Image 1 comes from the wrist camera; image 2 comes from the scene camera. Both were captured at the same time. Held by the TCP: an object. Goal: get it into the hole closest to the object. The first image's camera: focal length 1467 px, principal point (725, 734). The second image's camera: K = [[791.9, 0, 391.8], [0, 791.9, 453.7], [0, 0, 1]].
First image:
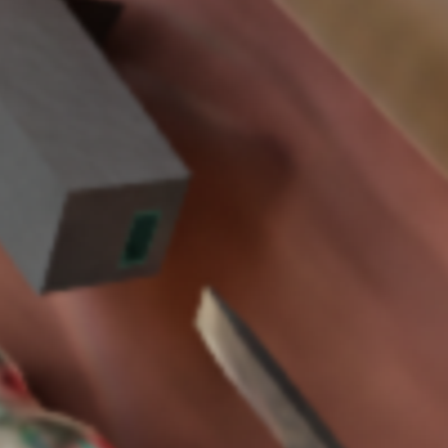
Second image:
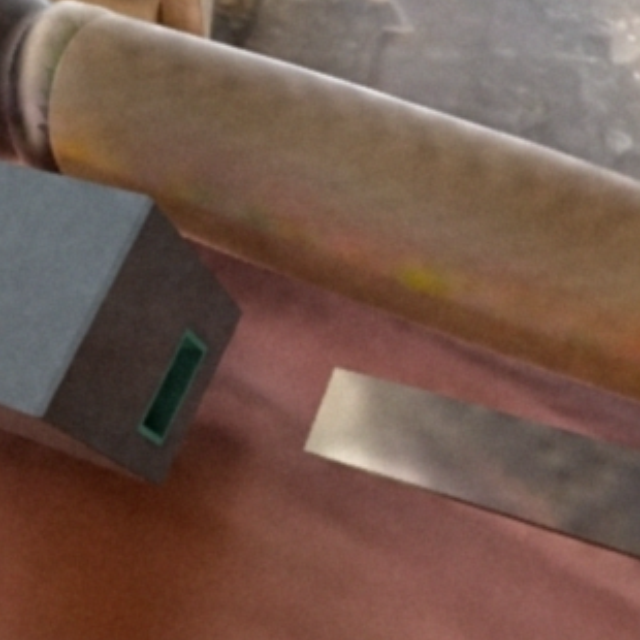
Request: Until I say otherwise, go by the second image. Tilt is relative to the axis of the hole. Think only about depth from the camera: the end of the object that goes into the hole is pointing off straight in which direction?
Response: Toward the camera

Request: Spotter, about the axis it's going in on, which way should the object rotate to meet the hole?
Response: Clockwise

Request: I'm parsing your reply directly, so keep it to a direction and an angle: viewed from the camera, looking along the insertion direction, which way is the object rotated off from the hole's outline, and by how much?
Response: counterclockwise 4°

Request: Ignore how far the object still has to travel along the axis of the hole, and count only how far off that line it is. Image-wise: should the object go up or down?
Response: Down

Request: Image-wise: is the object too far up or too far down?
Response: Too far up

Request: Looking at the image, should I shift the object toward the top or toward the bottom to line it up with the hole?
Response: Shift it toward the bottom of the image.

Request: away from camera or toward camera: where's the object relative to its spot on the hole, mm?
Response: away from camera, 1 mm

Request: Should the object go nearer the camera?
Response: Yes
